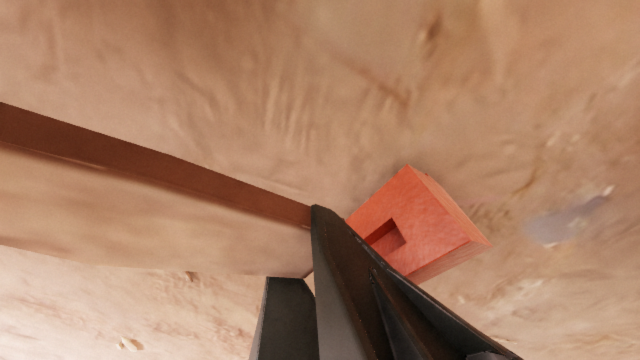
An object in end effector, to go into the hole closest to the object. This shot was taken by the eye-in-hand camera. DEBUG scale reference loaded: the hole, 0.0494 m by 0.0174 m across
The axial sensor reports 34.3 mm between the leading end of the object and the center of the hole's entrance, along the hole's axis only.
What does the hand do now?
Swing the object's rear end 3° down in the image and 3° closer to the camera, pivoting on its leading end. Shift the object 4 mm up in the image and 3 mm closer to the camera. Then guide it straight in.
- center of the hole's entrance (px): (370, 250)
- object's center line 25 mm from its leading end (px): (283, 242)
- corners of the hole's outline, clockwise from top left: (342, 255), (391, 217), (406, 242), (350, 279)
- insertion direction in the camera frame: [0.81, 0.29, 0.52]
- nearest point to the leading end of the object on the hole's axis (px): (328, 243)
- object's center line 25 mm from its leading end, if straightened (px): (284, 245)
